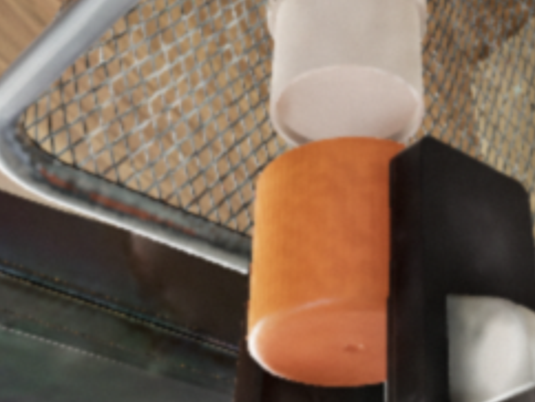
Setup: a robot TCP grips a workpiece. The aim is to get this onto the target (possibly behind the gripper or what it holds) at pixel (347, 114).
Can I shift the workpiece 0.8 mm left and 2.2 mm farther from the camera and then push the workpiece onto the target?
Not yet. That move goes the wrong way. Move the workpiece 0.8 mm left and 2.2 mm closer to the camera. Then guide it straight on.

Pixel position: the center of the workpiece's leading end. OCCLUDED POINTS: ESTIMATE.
(351, 189)

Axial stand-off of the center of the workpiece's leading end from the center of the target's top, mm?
12.3 mm

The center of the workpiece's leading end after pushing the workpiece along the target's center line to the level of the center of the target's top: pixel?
(352, 123)
